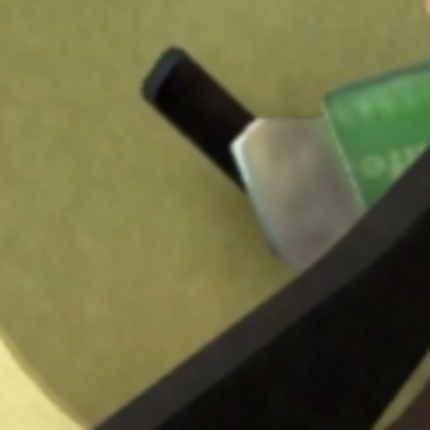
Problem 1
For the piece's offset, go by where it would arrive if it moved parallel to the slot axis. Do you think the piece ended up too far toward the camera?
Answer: Yes
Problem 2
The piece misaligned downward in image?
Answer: Yes
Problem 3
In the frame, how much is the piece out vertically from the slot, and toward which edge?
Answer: 7.2 mm, toward the bottom edge
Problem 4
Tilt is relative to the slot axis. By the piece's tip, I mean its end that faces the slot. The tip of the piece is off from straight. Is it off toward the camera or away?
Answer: toward
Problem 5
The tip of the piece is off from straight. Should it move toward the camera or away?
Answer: away
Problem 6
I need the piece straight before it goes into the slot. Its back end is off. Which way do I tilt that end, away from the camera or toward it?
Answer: Toward the camera.
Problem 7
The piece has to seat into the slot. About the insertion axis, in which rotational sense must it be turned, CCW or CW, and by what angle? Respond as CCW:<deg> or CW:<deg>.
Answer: CCW:22
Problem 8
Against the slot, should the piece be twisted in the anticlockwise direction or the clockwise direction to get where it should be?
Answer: anticlockwise
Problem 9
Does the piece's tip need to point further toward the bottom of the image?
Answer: Yes
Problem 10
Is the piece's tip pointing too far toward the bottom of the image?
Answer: No
